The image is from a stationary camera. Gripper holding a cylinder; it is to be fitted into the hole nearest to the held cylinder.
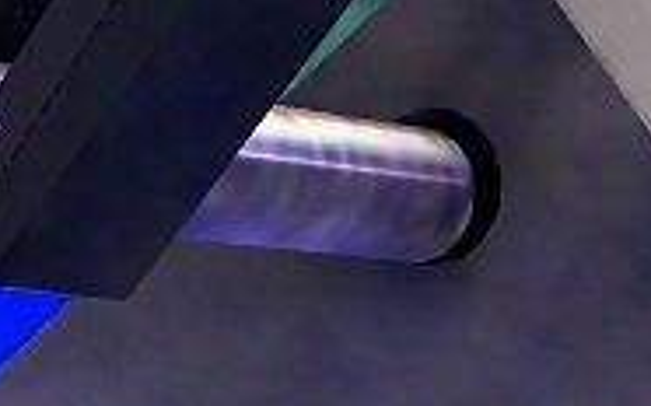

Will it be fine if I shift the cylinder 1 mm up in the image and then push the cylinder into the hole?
Not yet. Swing the cylinder's rear end 3° towards the camera, pivoting on its leading end. Then make that move, and guide it straight in.
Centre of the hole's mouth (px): (431, 186)
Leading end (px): (422, 195)
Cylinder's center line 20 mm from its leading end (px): (275, 177)
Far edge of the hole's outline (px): (363, 180)
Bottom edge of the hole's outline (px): (424, 266)
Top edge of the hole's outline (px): (439, 106)
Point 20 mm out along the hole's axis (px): (299, 174)
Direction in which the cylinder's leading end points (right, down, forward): [0.50, 0.05, 0.86]
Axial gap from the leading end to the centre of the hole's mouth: 2 mm
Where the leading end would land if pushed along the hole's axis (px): (431, 196)
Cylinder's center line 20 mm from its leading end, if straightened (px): (288, 183)
